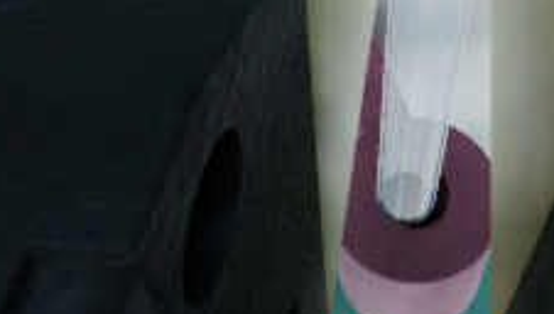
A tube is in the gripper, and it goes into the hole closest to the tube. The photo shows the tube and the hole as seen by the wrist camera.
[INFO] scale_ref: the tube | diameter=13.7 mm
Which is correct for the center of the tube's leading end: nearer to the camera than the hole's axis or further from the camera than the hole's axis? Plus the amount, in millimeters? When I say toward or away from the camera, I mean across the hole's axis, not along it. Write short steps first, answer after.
Leading end at (405, 195), hole at (415, 193)
Gap along the axis ≈ 2.0 mm
Pushed straight in, it lands at (405, 198)
Its miss has a component of 6.0 px nearer to the camera
Scale that way ≈ 4.08 px/mm
Offset = 6.0 / 4.08 = 1.5 mm
So: 1.5 mm nearer

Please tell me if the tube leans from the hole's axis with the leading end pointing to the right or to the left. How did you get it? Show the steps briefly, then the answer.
Leading end at (405, 195)
50 mm back along its center line: (421, 74)
If it were straight, that would be at (412, 82)
The difference has a component of 7.5 px to the right
At about 5.54 px/mm, that's 7.5 / 5.54 = 1.4 mm
Its back end leans asin(1.4 / 50) = 2° that way, so its leading end points to the left
So: Left

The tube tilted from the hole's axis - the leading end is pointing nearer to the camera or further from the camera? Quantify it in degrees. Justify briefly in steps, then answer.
Leading end at (405, 195)
50 mm back along its center line: (421, 74)
If it were straight, that would be at (412, 82)
The difference has a component of 9.1 px further from the camera
At about 4.75 px/mm, that's 9.1 / 4.75 = 1.9 mm
Its back end leans asin(1.9 / 50) = 2° that way, so its leading end points nearer to the camera
So: 2° nearer
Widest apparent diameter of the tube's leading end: 59 px
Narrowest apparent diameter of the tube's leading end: 55 px
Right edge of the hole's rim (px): (449, 196)
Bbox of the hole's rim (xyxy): [381, 161, 449, 227]
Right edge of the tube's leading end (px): (435, 198)
